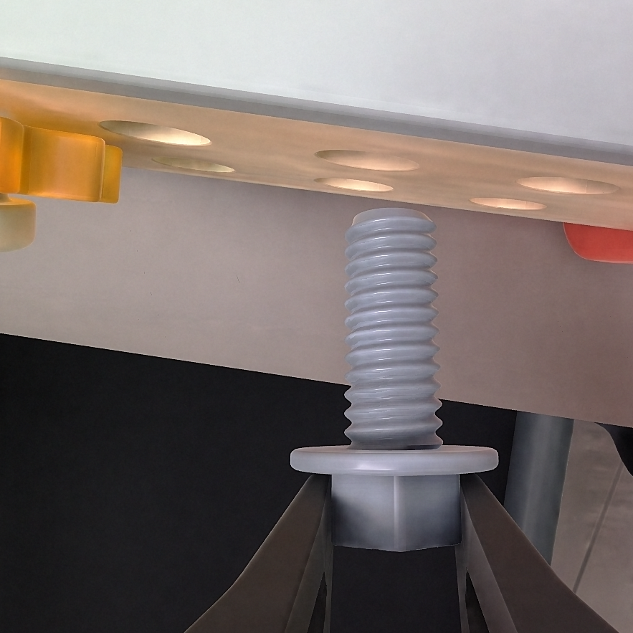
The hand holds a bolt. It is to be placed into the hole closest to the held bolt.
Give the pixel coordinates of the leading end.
(393, 218)
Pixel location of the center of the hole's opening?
(367, 160)
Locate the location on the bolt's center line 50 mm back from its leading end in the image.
(397, 524)
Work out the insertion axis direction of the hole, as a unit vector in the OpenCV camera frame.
[0.11, -0.99, -0.01]
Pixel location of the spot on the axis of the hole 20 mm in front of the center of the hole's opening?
(353, 278)
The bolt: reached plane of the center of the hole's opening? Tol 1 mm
no
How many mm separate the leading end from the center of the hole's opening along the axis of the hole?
9.0 mm
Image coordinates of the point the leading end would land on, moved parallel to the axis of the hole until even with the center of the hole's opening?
(398, 167)
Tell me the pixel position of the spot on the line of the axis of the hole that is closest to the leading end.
(361, 213)
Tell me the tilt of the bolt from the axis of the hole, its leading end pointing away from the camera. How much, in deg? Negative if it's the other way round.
+13
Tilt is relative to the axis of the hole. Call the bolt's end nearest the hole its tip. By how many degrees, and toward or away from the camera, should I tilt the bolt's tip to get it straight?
13 degrees, toward the camera.
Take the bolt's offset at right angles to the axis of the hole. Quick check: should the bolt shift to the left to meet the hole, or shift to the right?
It should shift to the left.
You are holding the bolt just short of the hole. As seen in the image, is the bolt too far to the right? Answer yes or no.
Yes
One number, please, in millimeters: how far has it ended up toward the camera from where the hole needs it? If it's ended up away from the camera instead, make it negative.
-3.2 mm
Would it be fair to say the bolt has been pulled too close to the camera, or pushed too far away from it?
pushed
